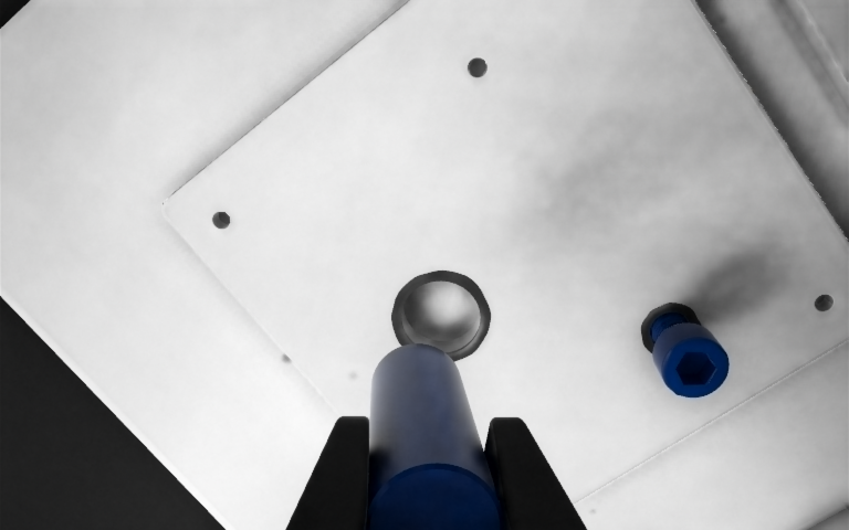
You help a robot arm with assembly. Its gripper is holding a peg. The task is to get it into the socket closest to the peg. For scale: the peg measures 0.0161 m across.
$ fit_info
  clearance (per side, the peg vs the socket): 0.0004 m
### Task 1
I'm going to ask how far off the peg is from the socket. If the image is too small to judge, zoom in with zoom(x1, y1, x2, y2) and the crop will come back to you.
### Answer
zoom(220, 120, 630, 530)
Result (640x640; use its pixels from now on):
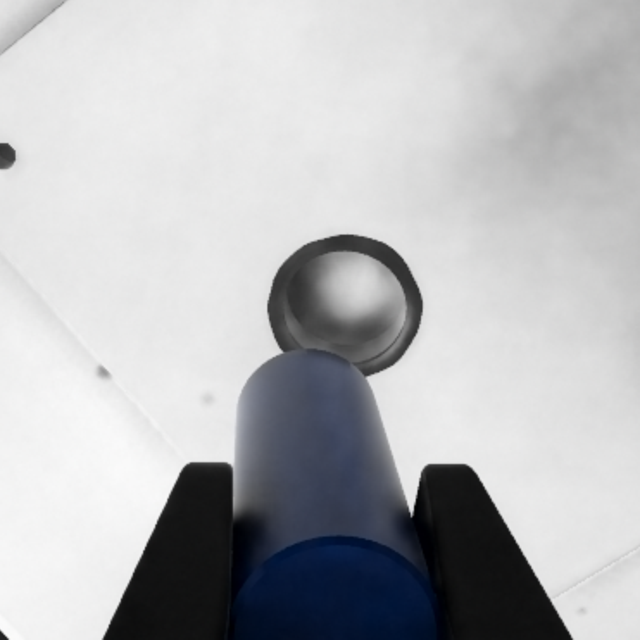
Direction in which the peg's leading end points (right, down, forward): [-0.05, -0.18, 0.98]
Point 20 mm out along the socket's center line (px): (340, 369)

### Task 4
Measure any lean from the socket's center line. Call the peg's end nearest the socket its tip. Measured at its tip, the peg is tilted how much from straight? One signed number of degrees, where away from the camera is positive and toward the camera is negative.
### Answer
+8°

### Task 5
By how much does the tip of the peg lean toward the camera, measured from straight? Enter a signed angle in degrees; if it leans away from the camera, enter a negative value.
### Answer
-8°
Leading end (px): (306, 415)
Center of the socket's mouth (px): (344, 309)
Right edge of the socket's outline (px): (406, 315)
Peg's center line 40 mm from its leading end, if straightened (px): (280, 636)
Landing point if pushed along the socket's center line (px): (319, 312)

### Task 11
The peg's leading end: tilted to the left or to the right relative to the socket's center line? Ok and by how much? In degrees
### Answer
Left, 5°

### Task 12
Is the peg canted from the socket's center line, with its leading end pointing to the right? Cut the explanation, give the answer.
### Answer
No
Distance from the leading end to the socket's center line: 4 mm
